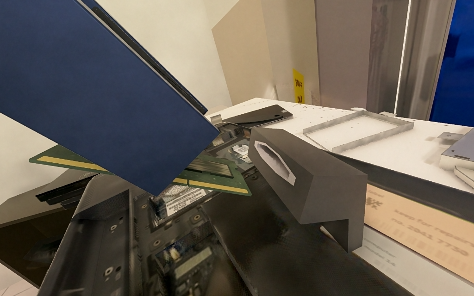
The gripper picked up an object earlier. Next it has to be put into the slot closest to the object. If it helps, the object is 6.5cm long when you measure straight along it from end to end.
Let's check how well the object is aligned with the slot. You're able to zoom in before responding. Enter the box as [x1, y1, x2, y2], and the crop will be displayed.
[130, 126, 300, 296]
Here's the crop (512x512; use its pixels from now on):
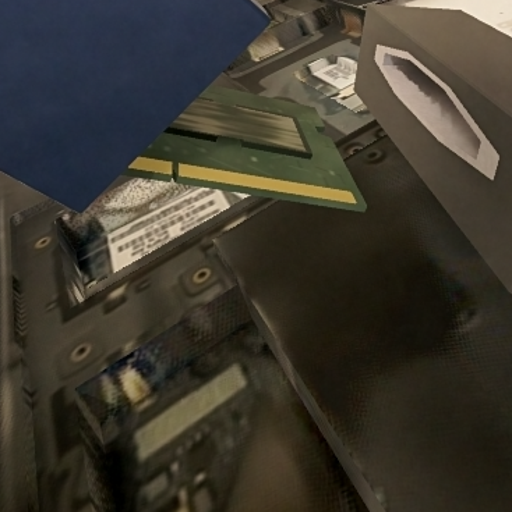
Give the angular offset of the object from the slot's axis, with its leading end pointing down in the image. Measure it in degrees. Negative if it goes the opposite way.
11.4
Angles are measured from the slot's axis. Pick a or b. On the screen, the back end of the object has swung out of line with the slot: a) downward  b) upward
b
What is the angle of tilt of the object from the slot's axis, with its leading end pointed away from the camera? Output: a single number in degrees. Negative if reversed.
4.8
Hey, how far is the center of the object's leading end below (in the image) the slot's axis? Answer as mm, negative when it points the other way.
9
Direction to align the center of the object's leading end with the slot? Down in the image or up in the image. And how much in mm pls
9 mm up
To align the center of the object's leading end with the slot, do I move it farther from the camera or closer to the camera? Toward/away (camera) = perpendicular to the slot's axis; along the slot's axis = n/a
Closer
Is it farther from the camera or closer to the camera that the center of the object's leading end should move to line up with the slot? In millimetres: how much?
4 mm closer
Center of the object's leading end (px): [335, 151]
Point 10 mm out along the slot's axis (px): [361, 93]
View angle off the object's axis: 67.0°
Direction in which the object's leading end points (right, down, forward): [0.91, 0.23, 0.34]
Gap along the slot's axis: 13 mm
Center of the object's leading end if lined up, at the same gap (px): [344, 93]
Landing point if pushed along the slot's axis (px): [411, 149]
